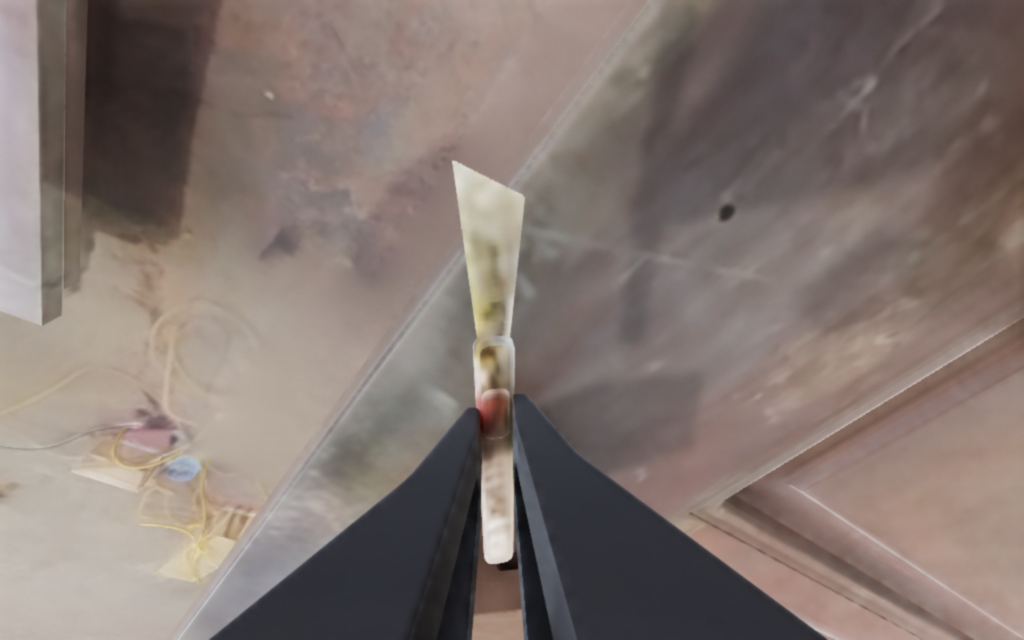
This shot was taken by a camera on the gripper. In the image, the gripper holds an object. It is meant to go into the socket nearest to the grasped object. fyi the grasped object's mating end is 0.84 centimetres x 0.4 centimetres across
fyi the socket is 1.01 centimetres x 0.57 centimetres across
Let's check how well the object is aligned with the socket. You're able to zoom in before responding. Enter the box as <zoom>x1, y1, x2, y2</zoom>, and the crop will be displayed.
<zoom>390, 460, 570, 640</zoom>
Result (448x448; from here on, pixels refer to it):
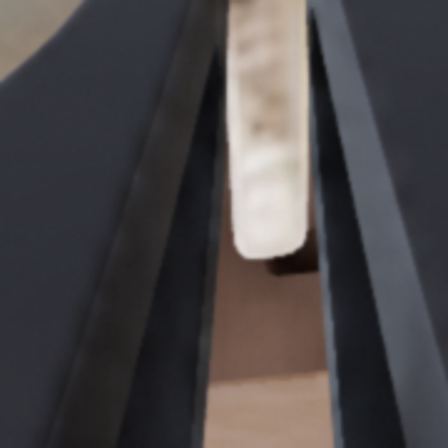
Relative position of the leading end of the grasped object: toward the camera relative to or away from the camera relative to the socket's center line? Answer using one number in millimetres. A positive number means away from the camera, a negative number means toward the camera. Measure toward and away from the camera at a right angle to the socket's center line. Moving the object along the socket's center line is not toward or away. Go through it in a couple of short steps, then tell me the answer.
Leading end at [270, 244], socket at [302, 251]
Gap along the axis ≈ 19.3 mm
Pushed straight in, it lands at [293, 325]
Its miss has a component of 66.7 px toward the camera
Scale that way ≈ 8.0 px/mm
Offset = 66.7 / 8.0 = 8.3 mm
Answer: -8.3
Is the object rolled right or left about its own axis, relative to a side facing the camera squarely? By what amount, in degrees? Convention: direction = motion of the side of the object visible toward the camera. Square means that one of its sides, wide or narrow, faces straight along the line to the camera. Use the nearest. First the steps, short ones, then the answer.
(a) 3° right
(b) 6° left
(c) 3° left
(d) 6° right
Across its leading end, its midline runs from [238, 249] to [301, 239]
Square to the camera, that would run from [238, 246] to [302, 242]
So it's rolled about 6° right
Answer: d
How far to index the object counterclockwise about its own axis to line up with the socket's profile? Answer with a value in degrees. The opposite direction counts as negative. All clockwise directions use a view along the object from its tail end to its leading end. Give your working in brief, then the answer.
Across its leading end, its midline runs from [238, 249] to [301, 239]
Matched to the socket, that would run from [238, 245] to [302, 243]
So it's rolled about 7° counterclockwise
Answer: -7
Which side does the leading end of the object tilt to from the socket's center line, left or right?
Left
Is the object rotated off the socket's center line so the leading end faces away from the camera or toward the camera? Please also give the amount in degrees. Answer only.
Toward, 1°
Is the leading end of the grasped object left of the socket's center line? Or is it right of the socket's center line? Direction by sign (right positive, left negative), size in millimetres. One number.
-3.6
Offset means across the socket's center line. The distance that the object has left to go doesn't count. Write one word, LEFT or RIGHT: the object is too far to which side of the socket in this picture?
LEFT
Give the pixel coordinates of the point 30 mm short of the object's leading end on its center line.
[265, 71]
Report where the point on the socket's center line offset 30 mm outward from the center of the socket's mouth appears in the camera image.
[268, 117]
